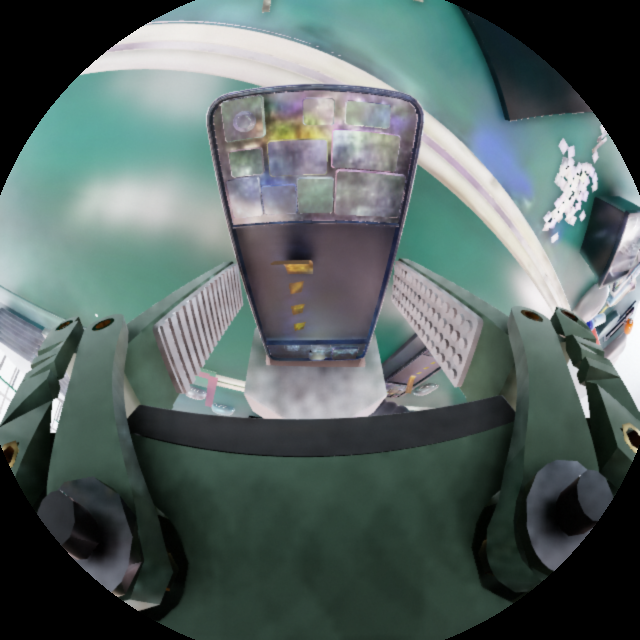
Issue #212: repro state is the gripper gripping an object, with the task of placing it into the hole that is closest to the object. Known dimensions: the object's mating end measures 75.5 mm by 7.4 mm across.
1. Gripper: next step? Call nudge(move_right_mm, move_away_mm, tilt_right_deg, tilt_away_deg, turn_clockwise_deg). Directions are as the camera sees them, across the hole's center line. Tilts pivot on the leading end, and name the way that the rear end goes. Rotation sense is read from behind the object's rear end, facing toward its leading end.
nudge(-0.3, -0.2, 4, 4, 0)
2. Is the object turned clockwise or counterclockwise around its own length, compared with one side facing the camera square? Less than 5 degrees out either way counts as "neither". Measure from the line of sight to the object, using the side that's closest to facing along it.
neither
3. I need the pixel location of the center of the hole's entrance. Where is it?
(316, 360)
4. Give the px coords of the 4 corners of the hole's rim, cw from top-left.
(266, 352), (364, 355), (366, 367), (265, 365)
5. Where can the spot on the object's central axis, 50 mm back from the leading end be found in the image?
(316, 317)
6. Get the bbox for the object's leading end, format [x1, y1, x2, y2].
[274, 352, 359, 362]
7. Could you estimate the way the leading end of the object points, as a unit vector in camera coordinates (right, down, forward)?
[-0.01, 0.62, 0.79]
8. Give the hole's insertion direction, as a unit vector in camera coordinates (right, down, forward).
[-0.08, 0.66, 0.75]
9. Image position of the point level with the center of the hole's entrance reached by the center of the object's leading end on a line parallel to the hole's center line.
(316, 360)
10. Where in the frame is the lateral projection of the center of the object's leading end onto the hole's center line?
(316, 357)
